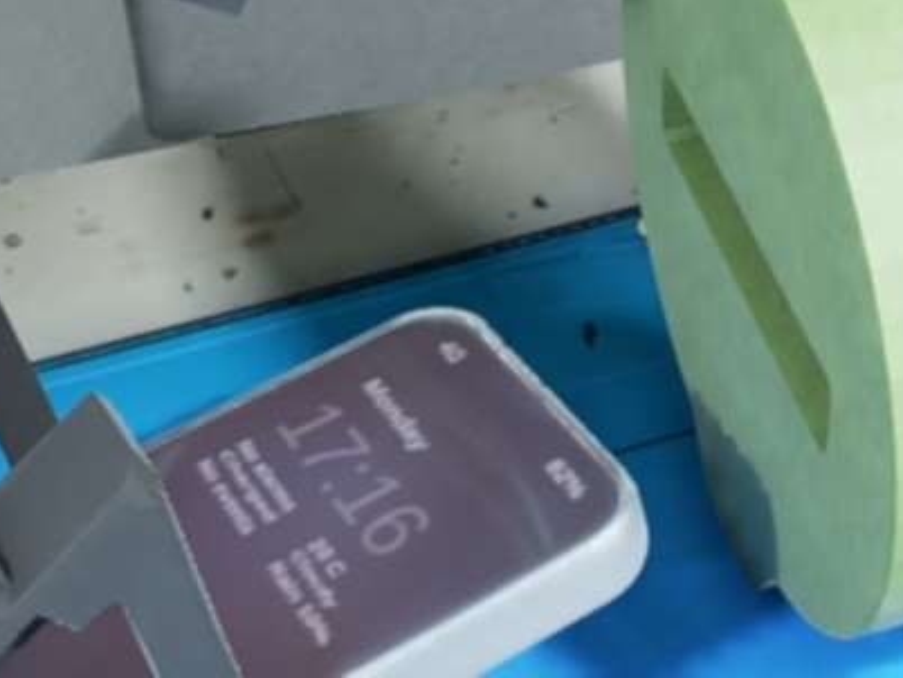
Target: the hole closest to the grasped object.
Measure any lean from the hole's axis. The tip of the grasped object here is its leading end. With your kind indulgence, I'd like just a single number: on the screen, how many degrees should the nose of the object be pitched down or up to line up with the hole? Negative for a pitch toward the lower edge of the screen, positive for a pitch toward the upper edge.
-13°

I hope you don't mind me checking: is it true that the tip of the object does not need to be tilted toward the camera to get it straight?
No

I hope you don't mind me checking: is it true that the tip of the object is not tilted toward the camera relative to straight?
Yes

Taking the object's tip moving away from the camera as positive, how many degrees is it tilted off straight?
5°

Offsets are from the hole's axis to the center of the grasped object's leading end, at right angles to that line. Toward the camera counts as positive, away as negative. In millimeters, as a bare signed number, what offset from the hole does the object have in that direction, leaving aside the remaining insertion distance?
-9.8

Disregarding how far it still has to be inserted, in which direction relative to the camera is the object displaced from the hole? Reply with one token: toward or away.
away

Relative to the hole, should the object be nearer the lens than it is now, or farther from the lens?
Nearer

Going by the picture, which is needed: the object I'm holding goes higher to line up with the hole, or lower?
higher
